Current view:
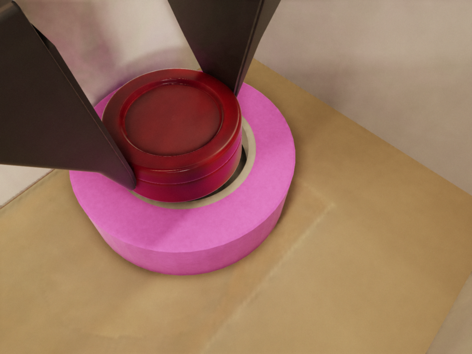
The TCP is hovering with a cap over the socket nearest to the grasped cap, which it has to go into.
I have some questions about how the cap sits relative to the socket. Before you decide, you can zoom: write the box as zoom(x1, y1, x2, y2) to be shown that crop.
zoom(50, 10, 320, 280)
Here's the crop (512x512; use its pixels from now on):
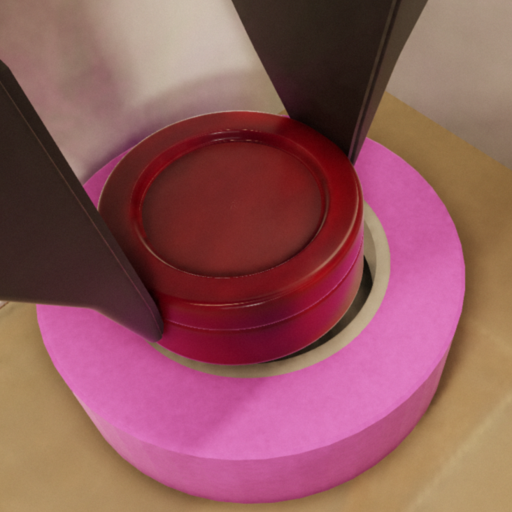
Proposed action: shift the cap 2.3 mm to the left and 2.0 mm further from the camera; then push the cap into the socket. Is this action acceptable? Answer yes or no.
No. That move goes the wrong way. Shift the cap 2.3 mm to the right and 2.0 mm further from the camera. Then push it straight in.
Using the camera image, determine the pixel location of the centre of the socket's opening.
x=255, y=256
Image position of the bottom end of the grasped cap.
x=242, y=260
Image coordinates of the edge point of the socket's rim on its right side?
x=373, y=241
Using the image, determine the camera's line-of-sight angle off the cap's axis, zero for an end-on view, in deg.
38.2°
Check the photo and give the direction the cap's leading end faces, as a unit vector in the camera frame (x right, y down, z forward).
[-0.02, 0.54, 0.84]
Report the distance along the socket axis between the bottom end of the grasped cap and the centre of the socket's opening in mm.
2.0 mm
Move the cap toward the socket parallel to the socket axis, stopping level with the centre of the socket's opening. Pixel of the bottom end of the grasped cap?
x=243, y=266
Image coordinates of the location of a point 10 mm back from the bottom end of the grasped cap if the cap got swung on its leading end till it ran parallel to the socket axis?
x=237, y=225
